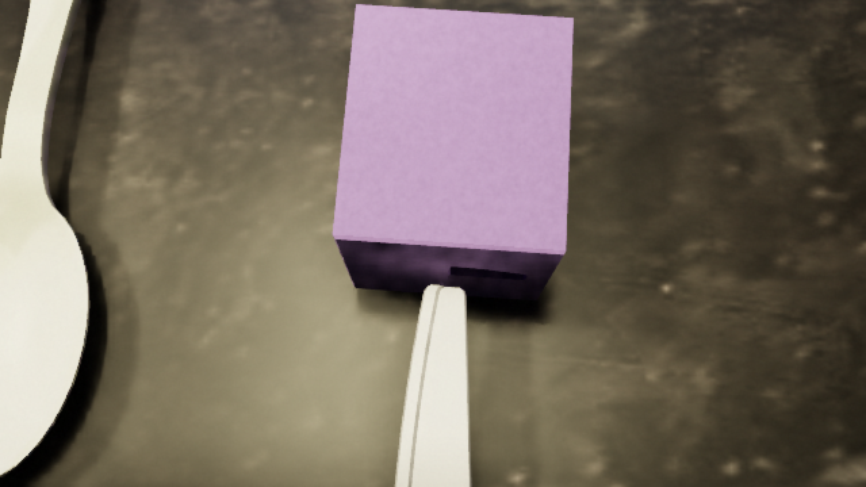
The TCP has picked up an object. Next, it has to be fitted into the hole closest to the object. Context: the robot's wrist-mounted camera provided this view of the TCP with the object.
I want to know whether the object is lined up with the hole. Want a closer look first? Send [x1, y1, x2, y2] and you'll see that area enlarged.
[280, 207, 560, 487]
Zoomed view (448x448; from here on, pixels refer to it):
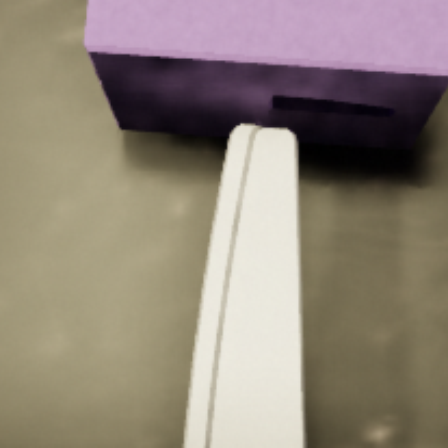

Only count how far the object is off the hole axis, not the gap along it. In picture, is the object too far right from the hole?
No

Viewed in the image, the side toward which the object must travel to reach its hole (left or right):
Right

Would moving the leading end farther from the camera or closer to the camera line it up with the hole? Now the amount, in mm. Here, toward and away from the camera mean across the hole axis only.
1.3 mm closer

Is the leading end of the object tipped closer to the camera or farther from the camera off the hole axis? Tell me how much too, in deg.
1° farther

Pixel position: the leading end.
(264, 128)

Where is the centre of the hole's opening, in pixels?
(331, 106)

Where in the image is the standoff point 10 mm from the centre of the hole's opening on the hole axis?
(326, 200)

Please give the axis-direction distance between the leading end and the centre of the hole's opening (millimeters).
2.6

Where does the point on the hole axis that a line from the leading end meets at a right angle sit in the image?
(330, 130)

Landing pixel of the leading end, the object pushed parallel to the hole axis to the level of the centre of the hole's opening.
(265, 105)
